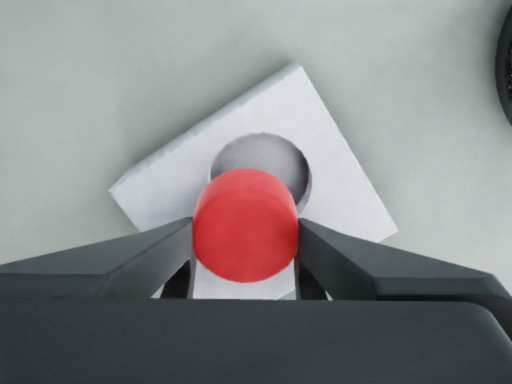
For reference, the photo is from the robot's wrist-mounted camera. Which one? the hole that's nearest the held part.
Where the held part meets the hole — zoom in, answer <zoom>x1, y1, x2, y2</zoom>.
<zoom>130, 90, 340, 300</zoom>
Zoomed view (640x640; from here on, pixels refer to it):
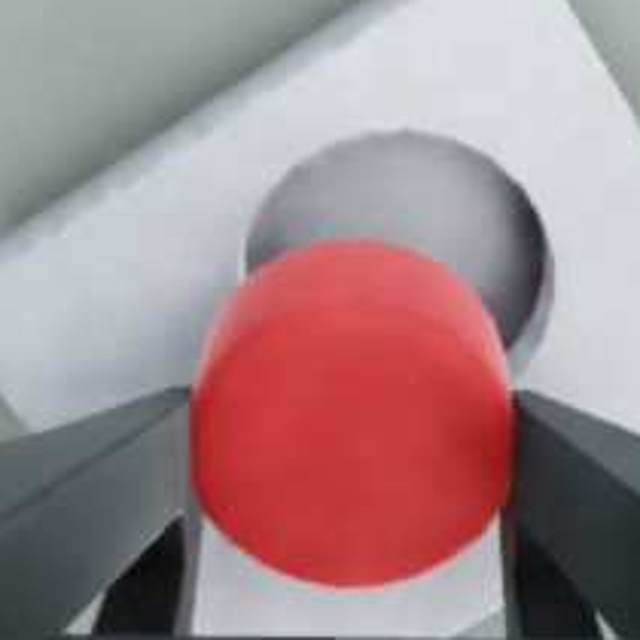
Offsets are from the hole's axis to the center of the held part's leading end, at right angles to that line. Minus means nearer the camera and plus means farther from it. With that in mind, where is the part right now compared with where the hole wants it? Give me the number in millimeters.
+6.4 mm
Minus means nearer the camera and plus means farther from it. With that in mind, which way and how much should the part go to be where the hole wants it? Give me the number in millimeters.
-6.4 mm
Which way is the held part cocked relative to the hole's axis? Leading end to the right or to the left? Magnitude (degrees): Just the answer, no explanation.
right, 0.5°
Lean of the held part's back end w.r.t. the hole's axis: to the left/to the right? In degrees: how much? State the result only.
left, 0.5°
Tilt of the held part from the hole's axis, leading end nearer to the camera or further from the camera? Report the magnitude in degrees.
nearer, 6.2°
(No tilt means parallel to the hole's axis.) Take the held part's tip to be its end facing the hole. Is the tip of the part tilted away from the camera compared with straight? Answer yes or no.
no
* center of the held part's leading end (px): (353, 381)
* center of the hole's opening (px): (396, 286)
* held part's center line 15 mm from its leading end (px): (350, 456)
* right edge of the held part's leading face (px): (506, 380)
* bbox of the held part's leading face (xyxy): [200, 238, 505, 511]
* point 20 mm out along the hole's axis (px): (399, 348)
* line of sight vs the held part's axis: 26.6°
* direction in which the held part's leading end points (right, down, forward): [0.00, -0.40, 0.91]
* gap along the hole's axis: 11.2 mm
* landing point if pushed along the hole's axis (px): (355, 344)
